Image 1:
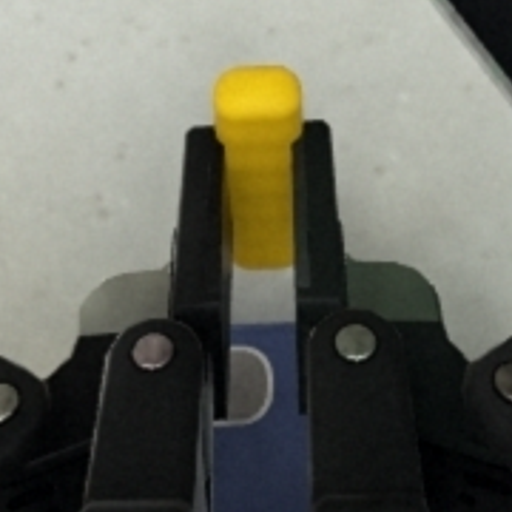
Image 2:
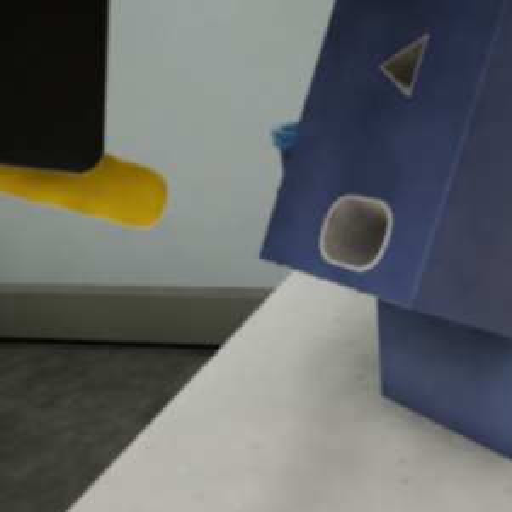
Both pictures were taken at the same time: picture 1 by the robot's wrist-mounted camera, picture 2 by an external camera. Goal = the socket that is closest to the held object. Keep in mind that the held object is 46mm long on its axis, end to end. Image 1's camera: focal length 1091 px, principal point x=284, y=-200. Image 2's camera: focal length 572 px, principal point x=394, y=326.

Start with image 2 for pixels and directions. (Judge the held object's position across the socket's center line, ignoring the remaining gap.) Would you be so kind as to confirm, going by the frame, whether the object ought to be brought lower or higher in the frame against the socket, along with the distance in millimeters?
Higher, 7.1 mm
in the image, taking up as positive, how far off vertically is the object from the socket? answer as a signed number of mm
-7.1 mm
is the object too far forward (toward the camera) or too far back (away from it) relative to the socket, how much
too far back, 8.7 mm
